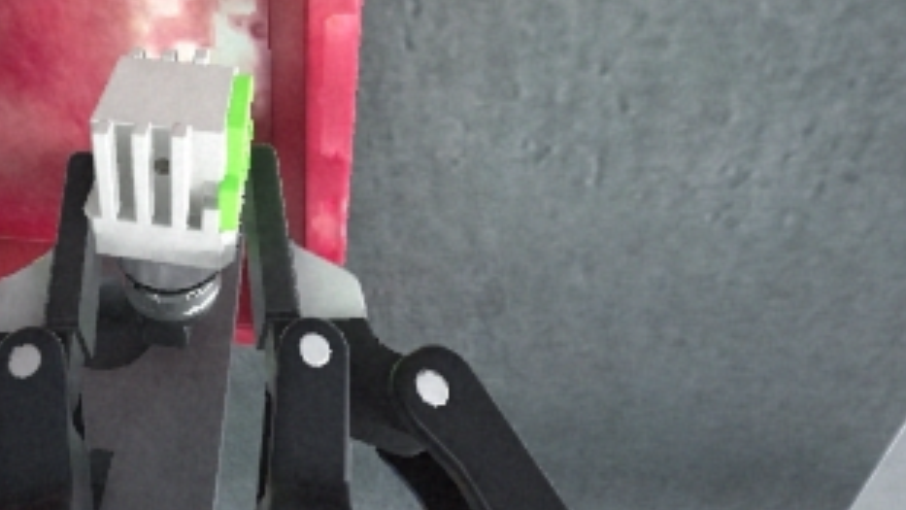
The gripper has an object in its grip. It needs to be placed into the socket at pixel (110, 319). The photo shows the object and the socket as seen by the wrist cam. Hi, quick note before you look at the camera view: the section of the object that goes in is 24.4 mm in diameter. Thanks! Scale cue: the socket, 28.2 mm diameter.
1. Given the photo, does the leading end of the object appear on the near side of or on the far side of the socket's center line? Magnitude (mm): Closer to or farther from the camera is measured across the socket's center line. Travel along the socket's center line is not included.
Near side, 9.0 mm

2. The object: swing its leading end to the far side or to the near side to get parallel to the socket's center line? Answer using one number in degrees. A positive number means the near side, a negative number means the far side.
-2

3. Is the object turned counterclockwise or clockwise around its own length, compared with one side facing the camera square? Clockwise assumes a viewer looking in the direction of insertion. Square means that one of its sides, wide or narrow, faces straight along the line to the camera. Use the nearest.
Clockwise
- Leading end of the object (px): (172, 310)
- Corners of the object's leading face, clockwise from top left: (159, 272), (199, 278), (187, 352), (142, 345)
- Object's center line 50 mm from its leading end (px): (171, 170)
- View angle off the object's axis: 33°
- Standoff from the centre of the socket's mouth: 16.1 mm
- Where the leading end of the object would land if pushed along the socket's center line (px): (172, 343)
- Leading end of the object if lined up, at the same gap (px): (106, 286)
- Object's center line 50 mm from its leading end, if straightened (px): (172, 176)
